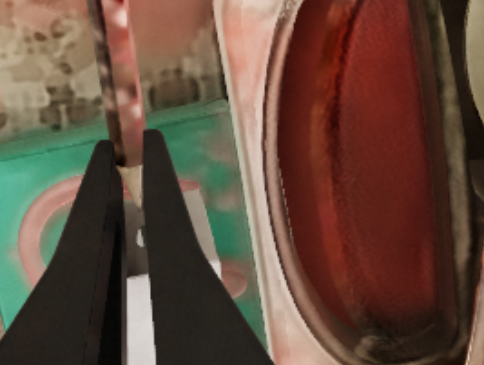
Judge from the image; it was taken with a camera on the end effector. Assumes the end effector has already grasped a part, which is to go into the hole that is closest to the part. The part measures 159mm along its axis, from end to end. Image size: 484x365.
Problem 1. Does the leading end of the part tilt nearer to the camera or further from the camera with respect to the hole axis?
Nearer
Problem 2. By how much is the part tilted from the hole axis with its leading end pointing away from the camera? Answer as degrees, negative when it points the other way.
-16
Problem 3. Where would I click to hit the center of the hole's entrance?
(157, 235)
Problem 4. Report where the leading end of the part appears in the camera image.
(140, 211)
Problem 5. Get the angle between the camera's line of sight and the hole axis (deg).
41
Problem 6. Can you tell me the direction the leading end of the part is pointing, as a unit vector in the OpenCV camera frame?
[0.13, 0.95, 0.30]
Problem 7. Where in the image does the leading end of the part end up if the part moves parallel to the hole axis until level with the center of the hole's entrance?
(146, 237)
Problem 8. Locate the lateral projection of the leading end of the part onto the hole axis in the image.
(152, 208)
